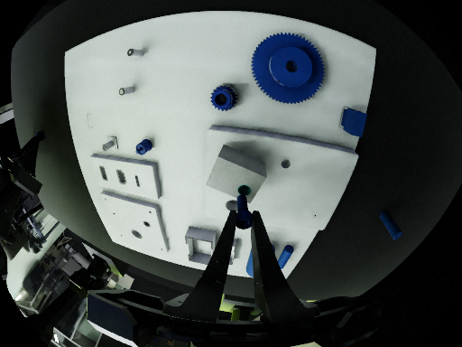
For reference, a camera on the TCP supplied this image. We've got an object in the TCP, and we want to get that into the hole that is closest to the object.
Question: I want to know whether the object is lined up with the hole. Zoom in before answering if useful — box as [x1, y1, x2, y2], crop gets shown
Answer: [190, 150, 290, 250]
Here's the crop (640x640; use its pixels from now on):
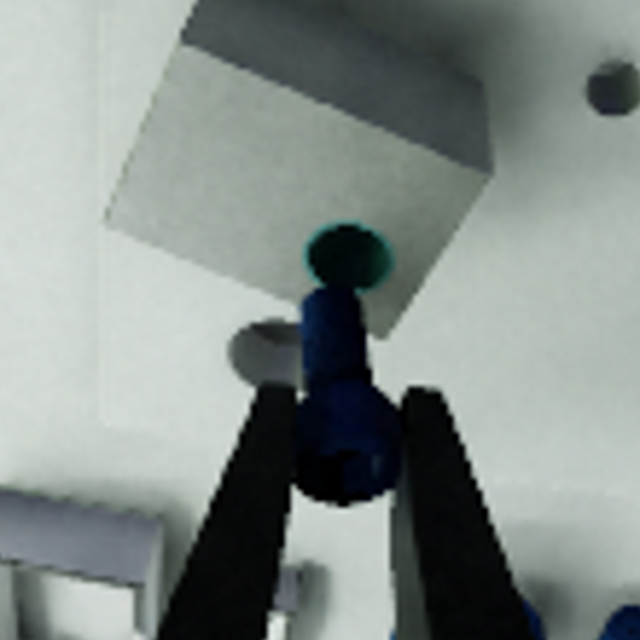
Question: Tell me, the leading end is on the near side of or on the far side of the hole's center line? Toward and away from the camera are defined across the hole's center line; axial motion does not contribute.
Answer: far side
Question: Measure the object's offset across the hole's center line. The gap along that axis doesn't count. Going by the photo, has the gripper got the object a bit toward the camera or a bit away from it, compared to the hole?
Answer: A bit away from the camera, 4 mm.
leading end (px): [330, 306]
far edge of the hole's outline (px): [344, 291]
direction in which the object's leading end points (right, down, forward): [-0.02, -0.52, 0.85]
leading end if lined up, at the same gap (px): [345, 281]
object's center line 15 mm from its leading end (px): [339, 387]
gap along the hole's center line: 5 mm
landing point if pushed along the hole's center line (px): [333, 284]
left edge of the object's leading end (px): [298, 306]
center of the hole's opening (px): [348, 258]
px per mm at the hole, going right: 7.8
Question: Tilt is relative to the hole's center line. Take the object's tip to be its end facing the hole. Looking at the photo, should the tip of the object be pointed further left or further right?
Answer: It should be pointed further right.
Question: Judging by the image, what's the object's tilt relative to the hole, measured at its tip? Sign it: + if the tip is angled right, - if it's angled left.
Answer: -9°
